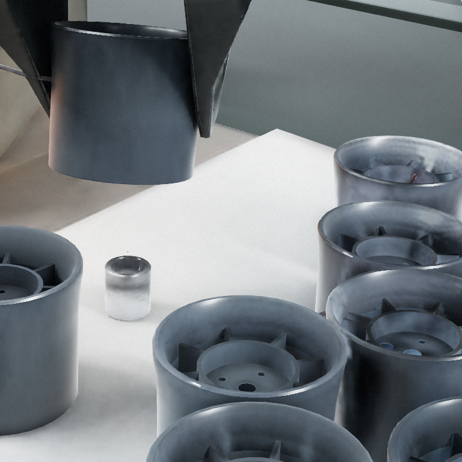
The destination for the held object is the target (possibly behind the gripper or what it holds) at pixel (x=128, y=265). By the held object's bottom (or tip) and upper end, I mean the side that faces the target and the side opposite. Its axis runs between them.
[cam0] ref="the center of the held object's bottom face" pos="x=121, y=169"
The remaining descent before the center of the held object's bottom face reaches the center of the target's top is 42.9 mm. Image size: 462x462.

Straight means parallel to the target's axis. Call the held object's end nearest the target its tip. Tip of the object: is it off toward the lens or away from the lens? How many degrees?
Toward the lens, 11°
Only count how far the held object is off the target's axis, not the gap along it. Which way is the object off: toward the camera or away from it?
Toward the camera, 7.5 mm.
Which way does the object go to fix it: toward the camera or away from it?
Away from the camera, 7.5 mm.
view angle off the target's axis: 63 degrees
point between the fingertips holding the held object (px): x=137, y=100
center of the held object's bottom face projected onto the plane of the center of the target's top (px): x=120, y=274
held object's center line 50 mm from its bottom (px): x=131, y=30
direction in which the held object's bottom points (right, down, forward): [-0.09, 0.97, 0.24]
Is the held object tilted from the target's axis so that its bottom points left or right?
left
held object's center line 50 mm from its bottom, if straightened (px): x=121, y=34
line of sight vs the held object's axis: 79 degrees
